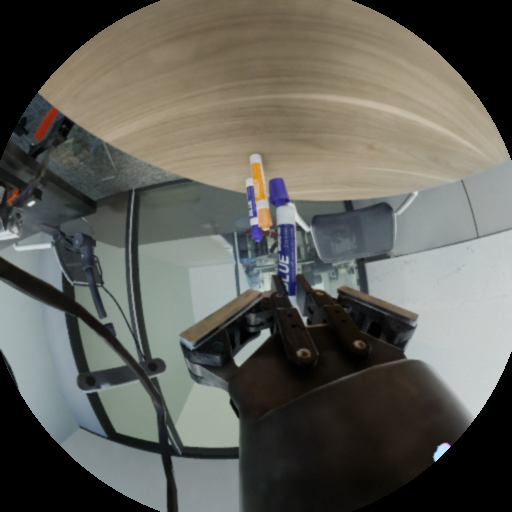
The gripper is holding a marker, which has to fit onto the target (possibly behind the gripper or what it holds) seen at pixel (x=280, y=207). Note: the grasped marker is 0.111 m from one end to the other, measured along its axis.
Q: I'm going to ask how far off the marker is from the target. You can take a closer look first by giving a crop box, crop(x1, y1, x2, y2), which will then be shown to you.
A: crop(240, 160, 340, 260)
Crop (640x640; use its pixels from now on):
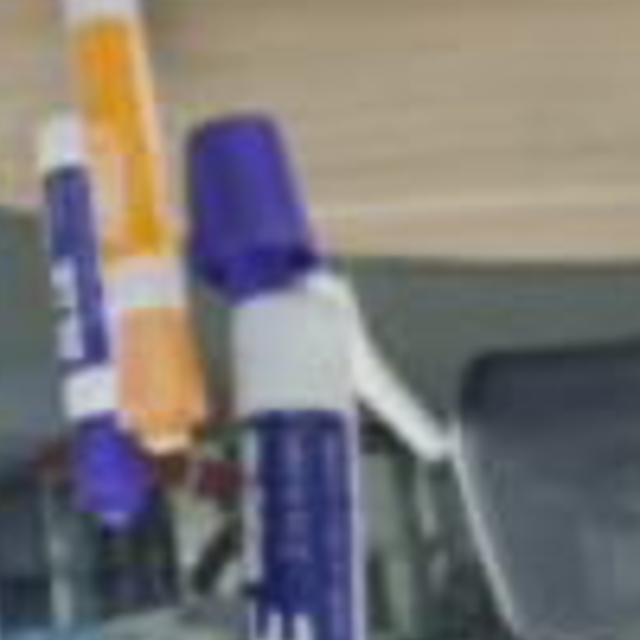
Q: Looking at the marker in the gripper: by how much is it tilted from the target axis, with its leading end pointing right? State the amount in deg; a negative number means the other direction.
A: +7
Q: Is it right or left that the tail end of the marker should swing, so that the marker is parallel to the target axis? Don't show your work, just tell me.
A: Right
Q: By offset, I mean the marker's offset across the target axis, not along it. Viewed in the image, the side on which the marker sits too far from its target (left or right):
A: Right
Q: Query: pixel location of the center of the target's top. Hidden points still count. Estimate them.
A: (261, 302)
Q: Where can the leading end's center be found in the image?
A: (290, 312)
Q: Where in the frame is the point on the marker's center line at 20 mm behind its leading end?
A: (296, 441)
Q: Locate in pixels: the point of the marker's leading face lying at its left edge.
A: (233, 315)
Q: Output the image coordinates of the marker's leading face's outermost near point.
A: (287, 290)
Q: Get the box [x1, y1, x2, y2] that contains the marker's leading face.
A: [233, 290, 348, 332]
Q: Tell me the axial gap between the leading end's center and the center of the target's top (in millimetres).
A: 2.2
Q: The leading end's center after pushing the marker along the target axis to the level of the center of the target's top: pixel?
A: (288, 298)
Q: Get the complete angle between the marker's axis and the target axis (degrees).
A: 7
